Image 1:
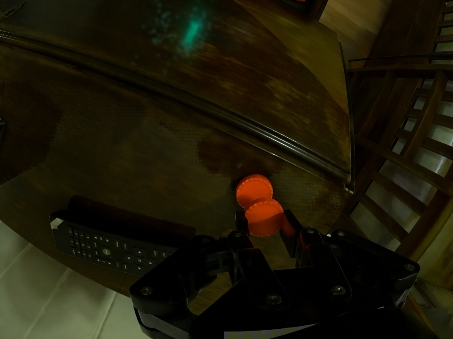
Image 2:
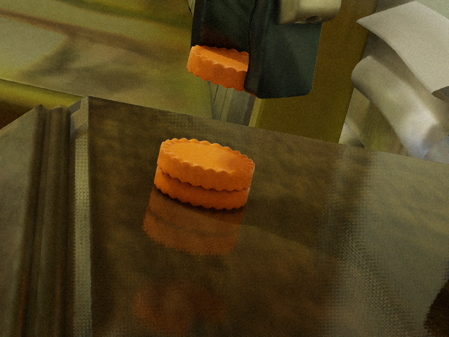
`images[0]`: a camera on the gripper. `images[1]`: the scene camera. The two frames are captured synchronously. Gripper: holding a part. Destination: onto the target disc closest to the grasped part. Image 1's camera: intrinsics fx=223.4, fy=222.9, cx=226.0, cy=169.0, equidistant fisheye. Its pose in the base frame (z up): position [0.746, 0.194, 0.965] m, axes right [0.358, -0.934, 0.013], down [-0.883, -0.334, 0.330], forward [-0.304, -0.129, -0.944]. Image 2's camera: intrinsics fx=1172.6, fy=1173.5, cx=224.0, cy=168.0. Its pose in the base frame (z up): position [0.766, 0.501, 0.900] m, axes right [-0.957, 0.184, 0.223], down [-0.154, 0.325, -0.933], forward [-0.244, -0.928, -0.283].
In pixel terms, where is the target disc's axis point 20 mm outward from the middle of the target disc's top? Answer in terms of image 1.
[258, 206]
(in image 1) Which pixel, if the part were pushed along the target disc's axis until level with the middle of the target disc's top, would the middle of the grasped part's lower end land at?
[258, 200]
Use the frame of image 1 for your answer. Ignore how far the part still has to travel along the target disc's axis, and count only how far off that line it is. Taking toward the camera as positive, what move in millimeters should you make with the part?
6.1 mm
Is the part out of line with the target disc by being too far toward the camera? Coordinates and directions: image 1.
No
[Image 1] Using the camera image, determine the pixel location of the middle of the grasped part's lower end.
[262, 215]
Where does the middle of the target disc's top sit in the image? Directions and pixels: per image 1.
[254, 195]
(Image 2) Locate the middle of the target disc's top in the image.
[208, 154]
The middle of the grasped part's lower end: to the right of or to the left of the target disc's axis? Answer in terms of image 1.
right
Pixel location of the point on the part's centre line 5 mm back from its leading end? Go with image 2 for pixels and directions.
[237, 64]
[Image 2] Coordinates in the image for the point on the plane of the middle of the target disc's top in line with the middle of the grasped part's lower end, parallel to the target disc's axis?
[216, 151]
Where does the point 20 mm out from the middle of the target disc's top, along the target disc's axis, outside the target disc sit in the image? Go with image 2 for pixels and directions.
[221, 96]
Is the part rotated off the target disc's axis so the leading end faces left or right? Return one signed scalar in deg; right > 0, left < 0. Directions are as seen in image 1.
1
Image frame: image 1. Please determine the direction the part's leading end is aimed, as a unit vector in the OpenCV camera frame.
[0.00, -0.35, 0.94]
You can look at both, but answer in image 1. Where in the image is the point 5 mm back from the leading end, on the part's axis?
[263, 218]
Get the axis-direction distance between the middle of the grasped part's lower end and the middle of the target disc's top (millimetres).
25.1
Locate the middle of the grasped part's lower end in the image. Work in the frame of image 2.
[233, 79]
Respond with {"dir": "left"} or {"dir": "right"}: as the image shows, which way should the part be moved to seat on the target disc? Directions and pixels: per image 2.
{"dir": "left"}
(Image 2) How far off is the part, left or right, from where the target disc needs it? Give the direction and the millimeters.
2.4 mm right
